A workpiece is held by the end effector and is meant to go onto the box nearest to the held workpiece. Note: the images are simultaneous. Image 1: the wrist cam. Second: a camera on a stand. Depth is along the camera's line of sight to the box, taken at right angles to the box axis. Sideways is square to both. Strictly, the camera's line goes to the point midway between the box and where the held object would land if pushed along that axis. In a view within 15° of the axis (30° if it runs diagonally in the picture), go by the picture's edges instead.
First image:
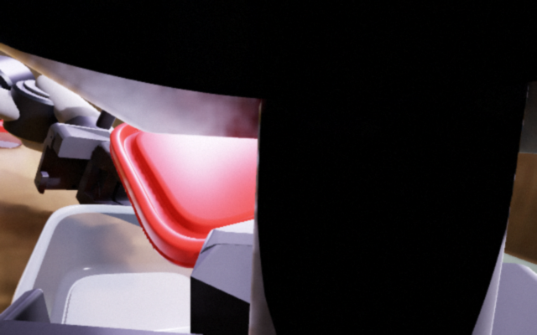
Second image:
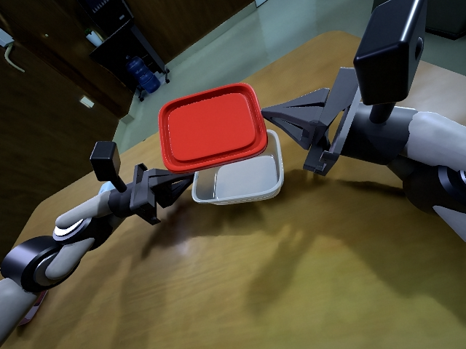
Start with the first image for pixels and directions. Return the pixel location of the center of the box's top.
(156, 247)
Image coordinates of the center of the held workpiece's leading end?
(221, 163)
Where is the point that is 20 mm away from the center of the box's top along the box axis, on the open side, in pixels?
(162, 215)
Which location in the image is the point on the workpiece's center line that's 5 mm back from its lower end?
(221, 156)
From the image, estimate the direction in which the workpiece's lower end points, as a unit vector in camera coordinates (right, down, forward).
[-0.06, 0.85, 0.52]
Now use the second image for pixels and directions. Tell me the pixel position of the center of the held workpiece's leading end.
(210, 128)
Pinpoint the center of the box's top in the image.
(232, 164)
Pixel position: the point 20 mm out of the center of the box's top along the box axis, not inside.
(227, 157)
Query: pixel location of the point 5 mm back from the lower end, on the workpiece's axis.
(209, 126)
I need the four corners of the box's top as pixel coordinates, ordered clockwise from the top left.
(199, 147), (277, 124), (286, 192), (188, 205)
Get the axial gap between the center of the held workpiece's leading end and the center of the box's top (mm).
53.4 mm
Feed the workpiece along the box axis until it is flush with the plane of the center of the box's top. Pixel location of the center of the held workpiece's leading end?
(226, 150)
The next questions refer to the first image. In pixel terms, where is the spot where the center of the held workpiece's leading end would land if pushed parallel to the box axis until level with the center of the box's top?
(206, 239)
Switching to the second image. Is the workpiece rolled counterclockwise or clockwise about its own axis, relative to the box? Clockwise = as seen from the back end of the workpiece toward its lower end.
Counterclockwise
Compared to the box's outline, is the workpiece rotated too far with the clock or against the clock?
against
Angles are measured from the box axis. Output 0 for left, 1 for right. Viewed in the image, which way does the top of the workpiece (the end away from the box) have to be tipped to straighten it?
0
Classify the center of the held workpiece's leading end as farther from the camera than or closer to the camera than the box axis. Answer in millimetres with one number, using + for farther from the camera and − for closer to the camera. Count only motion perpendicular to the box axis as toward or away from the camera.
36.2
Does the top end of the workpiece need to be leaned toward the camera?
No
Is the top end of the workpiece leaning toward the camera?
Yes
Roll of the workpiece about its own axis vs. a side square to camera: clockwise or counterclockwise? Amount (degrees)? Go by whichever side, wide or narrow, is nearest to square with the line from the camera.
Clockwise, 15°
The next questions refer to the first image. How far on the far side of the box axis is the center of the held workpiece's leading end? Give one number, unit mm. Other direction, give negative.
22.9
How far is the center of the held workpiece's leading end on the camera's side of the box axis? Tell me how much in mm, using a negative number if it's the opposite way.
-22.9
